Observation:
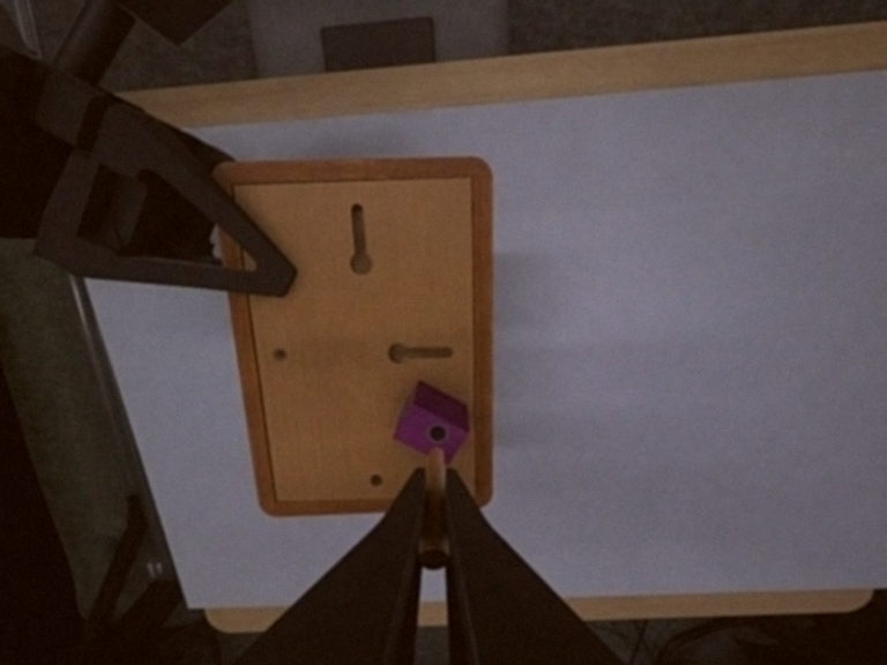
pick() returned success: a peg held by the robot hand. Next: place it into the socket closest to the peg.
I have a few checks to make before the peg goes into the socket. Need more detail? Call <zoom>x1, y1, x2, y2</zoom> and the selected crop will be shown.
<zoom>380, 360, 520, 500</zoom>
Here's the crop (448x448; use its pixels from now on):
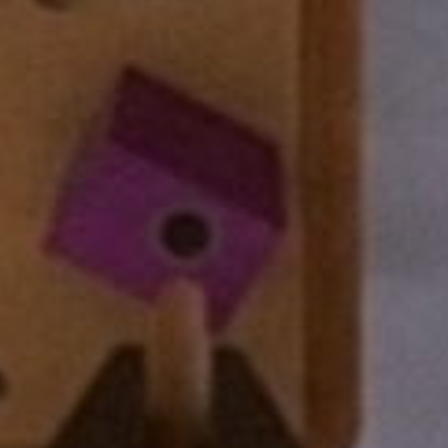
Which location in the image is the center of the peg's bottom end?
[180, 298]
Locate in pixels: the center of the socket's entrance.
[185, 234]
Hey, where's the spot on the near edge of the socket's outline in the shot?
[187, 209]
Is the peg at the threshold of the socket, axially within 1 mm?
No
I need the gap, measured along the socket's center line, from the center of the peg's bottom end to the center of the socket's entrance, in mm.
17.1 mm
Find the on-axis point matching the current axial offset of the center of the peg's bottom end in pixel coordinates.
[179, 314]
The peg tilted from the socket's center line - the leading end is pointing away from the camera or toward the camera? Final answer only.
Toward
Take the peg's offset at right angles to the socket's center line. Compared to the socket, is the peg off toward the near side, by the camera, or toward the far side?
Toward the near side, 2.0 mm.
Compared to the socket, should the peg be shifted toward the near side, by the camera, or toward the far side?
Toward the far side, 2.0 mm.
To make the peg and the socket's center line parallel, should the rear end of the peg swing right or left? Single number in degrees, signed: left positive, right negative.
2
